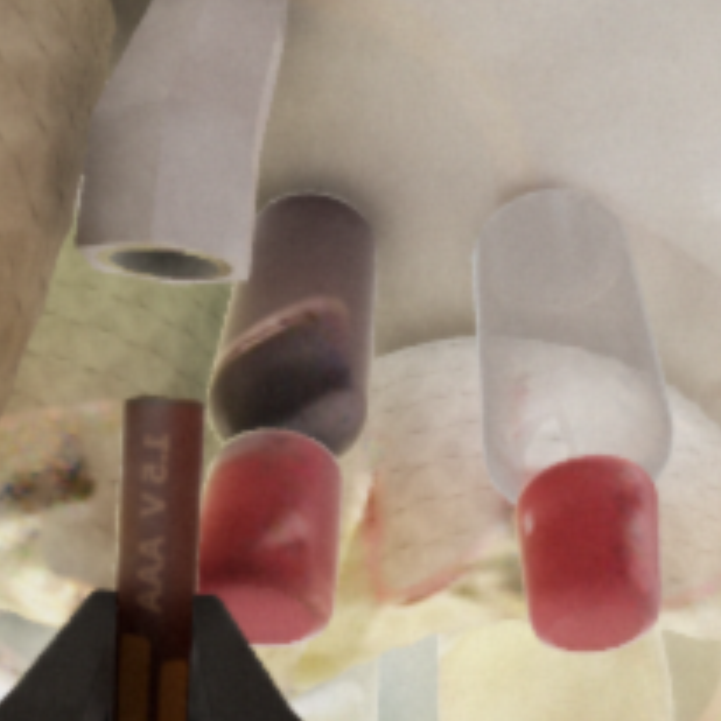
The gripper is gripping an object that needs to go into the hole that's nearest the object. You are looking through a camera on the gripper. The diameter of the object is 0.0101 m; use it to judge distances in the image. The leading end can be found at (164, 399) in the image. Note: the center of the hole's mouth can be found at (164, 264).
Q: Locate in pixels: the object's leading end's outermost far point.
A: (163, 402)

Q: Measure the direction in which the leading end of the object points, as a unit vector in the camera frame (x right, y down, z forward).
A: [0.04, -0.99, 0.13]

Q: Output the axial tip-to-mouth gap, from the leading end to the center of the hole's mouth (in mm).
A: 18.4

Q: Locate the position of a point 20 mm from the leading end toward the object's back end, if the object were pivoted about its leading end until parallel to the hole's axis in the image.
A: (147, 562)

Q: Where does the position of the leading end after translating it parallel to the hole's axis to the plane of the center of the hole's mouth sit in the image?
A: (179, 253)

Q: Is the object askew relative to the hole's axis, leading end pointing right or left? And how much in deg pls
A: 3° left

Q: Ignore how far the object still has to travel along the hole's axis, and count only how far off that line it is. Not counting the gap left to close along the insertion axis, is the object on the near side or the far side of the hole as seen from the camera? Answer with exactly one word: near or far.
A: near

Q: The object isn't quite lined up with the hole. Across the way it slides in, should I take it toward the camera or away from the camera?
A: away
